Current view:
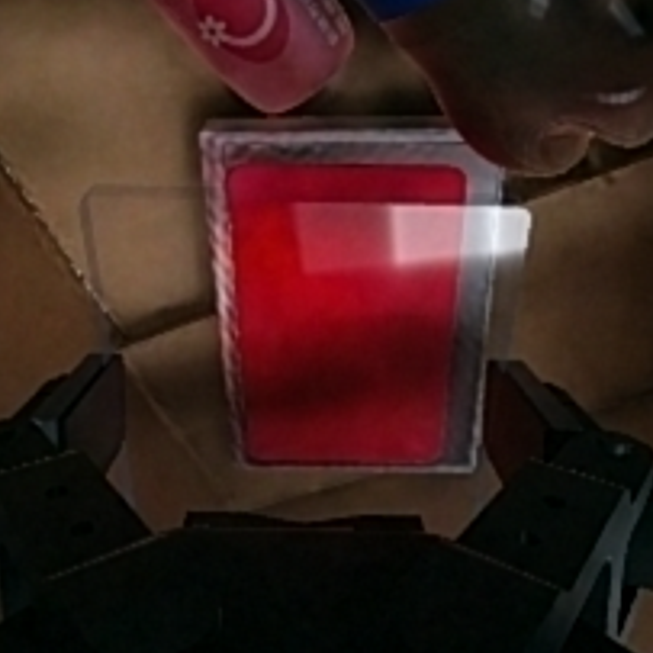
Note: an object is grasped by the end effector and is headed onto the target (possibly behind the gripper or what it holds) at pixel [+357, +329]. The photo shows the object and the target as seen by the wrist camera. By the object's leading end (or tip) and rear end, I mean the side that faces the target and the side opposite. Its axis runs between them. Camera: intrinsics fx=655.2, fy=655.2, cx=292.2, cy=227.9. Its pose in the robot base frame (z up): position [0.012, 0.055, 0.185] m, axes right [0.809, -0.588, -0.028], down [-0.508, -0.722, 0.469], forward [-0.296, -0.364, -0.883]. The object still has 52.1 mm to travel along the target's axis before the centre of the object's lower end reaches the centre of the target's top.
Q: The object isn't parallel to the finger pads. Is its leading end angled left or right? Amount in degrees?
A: Hard to tell from this view: somewhere between 21° left and 11° right. I'd look again from closer, or from another side.
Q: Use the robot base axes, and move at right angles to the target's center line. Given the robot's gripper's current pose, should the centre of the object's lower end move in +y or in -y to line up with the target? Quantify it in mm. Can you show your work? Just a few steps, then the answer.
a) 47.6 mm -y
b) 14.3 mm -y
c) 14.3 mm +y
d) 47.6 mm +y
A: Move right ≈ 14.6 mm, along [0.85, -0.53, 0.00]
Move away from the camera ≈ 7.7 mm, along [-0.53, -0.85, 0.00]
y: 14.6 × -0.53 + 7.7 × -0.85 = -14.3 mm
Answer: b
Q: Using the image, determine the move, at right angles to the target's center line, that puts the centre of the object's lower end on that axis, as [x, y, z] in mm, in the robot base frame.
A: [8.2, -14.3, 0.0]
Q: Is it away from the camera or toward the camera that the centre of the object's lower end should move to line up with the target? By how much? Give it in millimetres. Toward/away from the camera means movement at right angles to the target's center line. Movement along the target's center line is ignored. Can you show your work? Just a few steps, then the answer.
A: Leading end at (307, 441), target at (357, 329)
Gap along the axis ≈ 52.1 mm
Pushed straight on, it lands at (308, 310)
Its miss has a component of 20.8 px toward the camera
Scale that way ≈ 2.7 px/mm
Offset = 20.8 / 2.7 = 7.7 mm
Answer: away, 7.7 mm
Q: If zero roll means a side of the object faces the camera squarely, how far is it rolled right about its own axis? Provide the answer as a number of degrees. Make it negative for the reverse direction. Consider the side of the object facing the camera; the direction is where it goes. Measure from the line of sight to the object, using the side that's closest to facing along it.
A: 1
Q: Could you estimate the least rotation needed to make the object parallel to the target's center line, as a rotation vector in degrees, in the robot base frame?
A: [0, 0, 0]
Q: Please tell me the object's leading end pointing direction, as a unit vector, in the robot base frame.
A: [-0.01, 0.00, -1.00]
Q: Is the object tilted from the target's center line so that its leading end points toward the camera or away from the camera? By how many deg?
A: 0°
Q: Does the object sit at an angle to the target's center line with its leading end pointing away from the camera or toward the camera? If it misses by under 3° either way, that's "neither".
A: neither
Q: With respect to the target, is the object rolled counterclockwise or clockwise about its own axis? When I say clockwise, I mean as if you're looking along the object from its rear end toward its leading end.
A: clockwise
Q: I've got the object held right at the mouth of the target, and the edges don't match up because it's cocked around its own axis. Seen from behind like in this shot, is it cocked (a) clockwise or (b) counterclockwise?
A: a
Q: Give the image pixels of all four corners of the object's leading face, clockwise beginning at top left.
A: (86, 184), (541, 191), (456, 614), (149, 606)
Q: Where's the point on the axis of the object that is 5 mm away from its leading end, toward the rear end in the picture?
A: (307, 457)
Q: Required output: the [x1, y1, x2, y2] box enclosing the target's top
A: [213, 141, 513, 470]
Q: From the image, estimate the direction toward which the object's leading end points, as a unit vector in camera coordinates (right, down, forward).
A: [0.02, -0.46, 0.89]
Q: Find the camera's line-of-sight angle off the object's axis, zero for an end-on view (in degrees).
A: 46°
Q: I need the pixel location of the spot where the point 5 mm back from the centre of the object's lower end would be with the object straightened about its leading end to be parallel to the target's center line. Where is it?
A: (307, 458)
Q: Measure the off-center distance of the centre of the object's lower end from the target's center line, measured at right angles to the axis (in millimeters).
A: 16.5 mm
